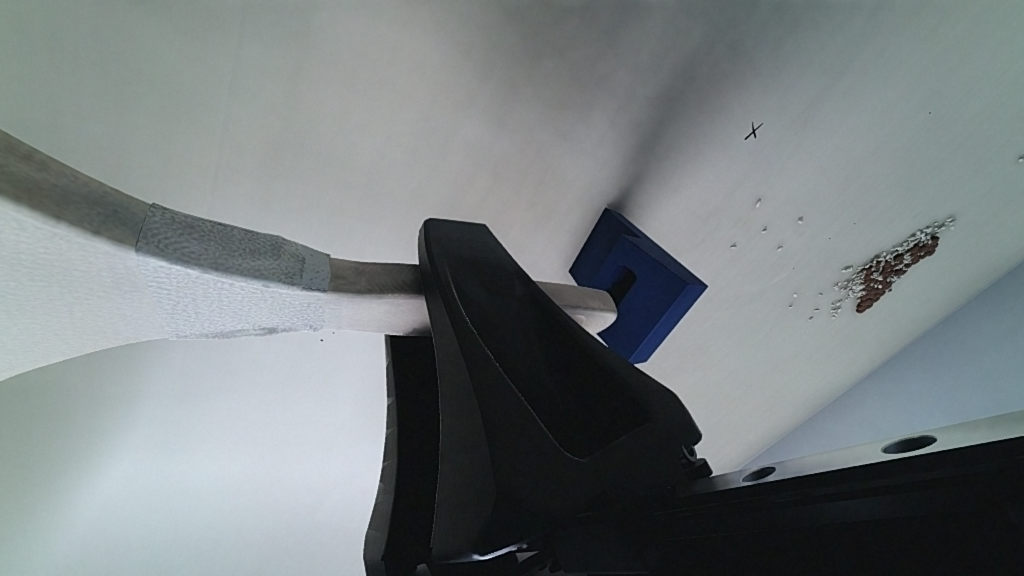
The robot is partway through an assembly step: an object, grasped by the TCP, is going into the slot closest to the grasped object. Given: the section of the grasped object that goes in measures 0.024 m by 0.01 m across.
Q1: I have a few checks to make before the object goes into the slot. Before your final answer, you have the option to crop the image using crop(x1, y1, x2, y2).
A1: crop(510, 200, 710, 400)
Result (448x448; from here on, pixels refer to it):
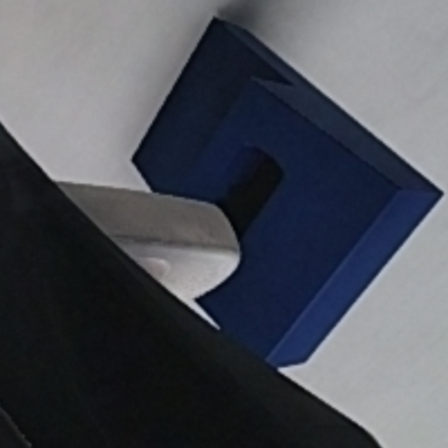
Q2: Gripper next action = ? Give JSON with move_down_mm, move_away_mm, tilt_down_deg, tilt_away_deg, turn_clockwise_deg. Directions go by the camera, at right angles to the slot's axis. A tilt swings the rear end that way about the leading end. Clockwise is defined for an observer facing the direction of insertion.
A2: {"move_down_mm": -10.6, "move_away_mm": 4.0, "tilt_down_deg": 5, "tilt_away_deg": -3, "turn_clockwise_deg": -20}
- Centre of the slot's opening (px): (231, 206)
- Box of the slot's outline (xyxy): [180, 137, 287, 273]
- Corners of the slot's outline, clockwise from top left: (246, 137), (287, 170), (216, 273), (180, 238)
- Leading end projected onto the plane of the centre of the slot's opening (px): (249, 261)
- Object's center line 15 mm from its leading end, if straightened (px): (154, 265)
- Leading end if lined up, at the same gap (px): (190, 205)
